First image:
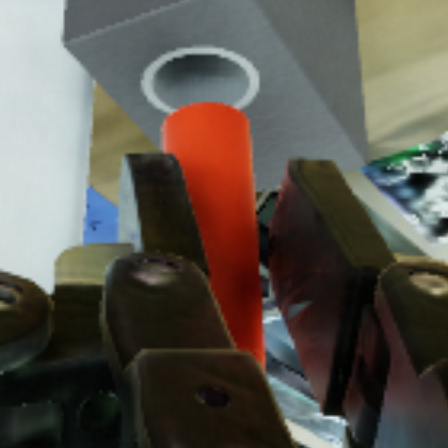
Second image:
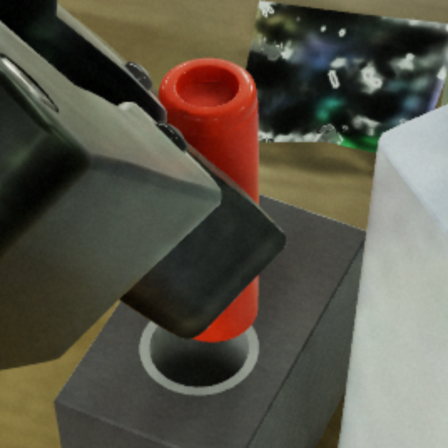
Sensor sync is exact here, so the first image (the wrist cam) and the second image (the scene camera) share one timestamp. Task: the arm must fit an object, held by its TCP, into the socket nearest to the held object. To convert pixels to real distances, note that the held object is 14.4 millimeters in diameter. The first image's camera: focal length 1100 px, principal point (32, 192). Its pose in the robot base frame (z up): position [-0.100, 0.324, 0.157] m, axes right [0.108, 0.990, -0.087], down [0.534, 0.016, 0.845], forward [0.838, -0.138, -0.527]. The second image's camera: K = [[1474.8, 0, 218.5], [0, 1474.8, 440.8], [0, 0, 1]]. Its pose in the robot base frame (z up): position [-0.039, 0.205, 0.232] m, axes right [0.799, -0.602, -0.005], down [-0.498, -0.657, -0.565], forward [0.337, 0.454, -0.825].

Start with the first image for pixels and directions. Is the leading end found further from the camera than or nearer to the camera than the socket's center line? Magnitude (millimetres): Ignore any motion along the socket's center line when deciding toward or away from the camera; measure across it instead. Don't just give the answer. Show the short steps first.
The first image: leading end at (205, 126), socket at (200, 84)
The second image: leading end at (212, 309), socket at (199, 347)
Let g be the gap along the axis, d the offset away from the first image's camera, and s the offset to the right in the first image
s ≈ 0.9 mm
In the first image it looks 7.0 mm out along the axis: 0.79 g + 0.61 d = 7.0
In the second image it looks 2.4 mm across the axis (right is positive): 0.8 d - 0.59 s = 2.4
Solving: g = 6.0 mm, d = 3.7 mm
Answer: further, 3.7 mm

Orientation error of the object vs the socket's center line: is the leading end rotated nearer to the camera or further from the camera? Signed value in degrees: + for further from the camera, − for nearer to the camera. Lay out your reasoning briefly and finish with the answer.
If it were straight, the object would be seen about 54° from end-on
It's seen about 56° from end-on
Its back end leans 56 - 54 = 2° further from the camera, so its leading end points nearer to the camera
Answer: -2

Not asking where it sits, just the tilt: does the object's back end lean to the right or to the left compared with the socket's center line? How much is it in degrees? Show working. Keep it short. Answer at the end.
Leading end at (205, 126)
20 mm back along its center line: (210, 231)
If it were straight, that would be at (204, 229)
The difference has a component of 6.0 px to the right
At about 6.41 px/mm, that's 6.0 / 6.41 = 0.9 mm
Its back end leans asin(0.9 / 20) = 3° that way, so its leading end points to the left
Answer: right, 3 degrees
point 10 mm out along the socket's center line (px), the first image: (199, 133)
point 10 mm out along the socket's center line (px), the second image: (198, 307)
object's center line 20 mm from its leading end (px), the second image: (210, 218)
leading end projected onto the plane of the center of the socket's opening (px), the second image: (213, 333)
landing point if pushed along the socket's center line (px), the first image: (205, 97)
